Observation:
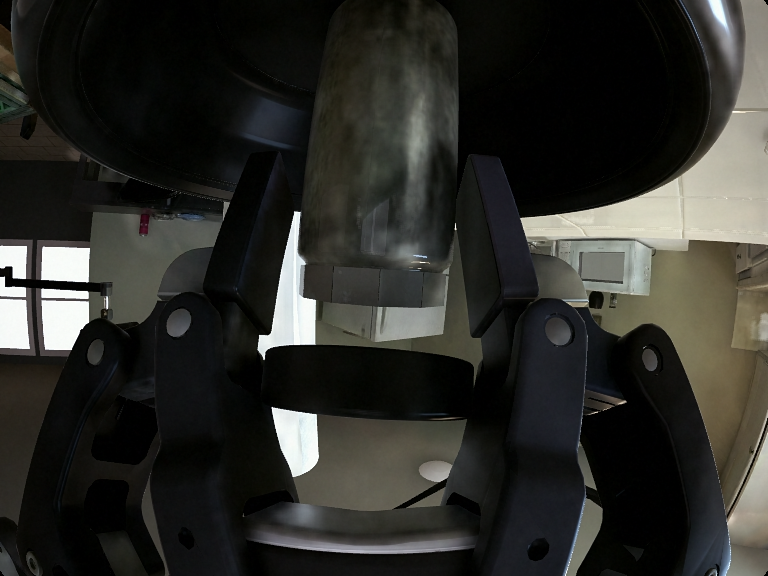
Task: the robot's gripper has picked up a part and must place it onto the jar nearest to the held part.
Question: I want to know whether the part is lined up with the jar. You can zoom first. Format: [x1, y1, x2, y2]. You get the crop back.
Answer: [110, 116, 570, 576]
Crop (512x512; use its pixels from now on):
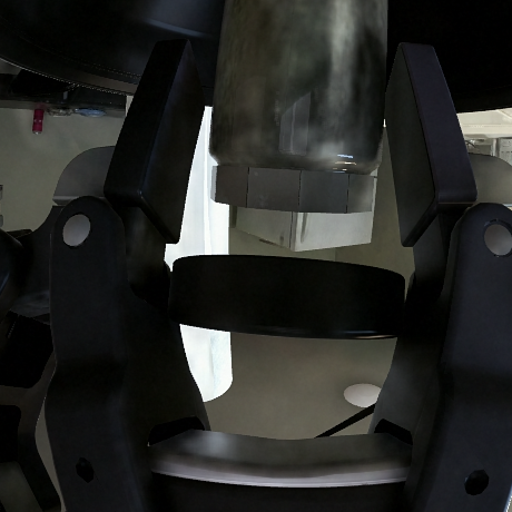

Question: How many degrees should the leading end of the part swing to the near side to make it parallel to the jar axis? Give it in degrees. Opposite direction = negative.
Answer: 23

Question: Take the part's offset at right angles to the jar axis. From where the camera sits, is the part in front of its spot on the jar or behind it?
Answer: in front

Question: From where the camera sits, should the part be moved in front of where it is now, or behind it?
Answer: behind

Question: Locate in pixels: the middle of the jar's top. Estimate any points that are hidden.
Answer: [291, 203]

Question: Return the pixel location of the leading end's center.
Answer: [288, 276]

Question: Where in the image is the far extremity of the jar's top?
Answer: [292, 197]

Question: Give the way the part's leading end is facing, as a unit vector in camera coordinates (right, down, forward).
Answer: [0.06, -0.93, 0.35]

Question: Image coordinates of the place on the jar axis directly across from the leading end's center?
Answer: [288, 256]

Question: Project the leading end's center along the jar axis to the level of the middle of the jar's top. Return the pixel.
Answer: [292, 211]
